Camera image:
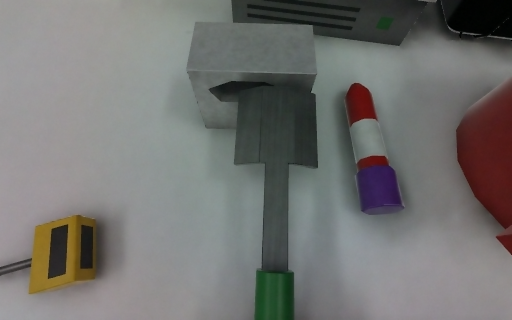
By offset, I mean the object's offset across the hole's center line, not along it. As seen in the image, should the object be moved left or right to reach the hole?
Left
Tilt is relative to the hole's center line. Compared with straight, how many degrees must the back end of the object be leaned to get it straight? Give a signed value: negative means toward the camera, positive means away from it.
-7.1°
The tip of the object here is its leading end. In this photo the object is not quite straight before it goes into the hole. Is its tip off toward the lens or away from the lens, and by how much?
Toward the lens, 7.1°
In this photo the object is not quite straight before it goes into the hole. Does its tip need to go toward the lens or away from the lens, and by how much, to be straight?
Away from the lens, 7.1°
